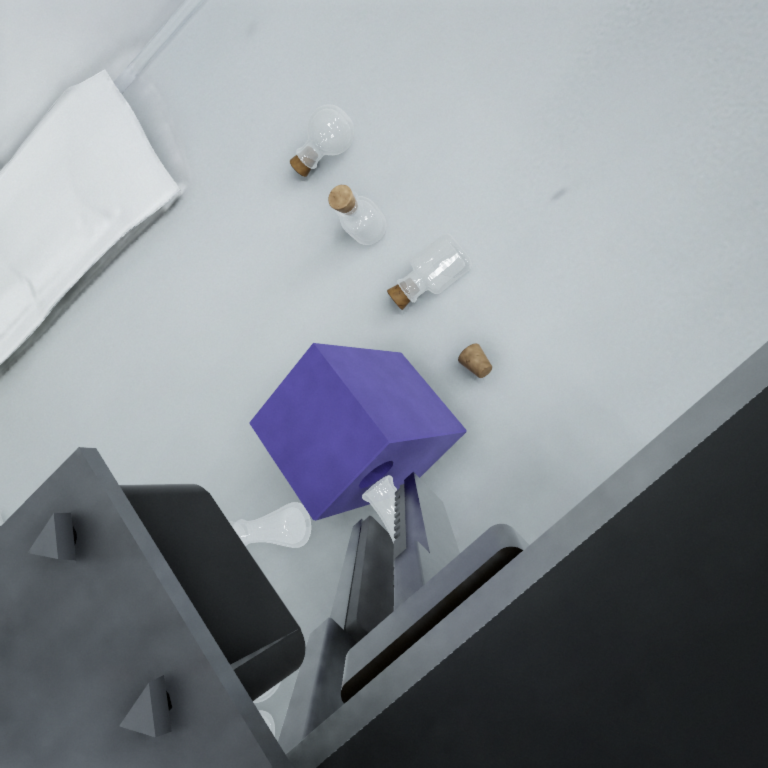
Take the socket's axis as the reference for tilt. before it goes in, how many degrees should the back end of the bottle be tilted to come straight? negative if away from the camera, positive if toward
+7°
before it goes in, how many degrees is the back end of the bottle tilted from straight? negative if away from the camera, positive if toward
-7°
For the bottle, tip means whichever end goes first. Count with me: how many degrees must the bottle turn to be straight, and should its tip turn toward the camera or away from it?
7 degrees, away from the camera.
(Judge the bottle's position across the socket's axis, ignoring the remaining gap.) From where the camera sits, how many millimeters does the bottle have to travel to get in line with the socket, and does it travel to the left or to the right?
1.8 mm, to the right
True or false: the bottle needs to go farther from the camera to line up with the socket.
False
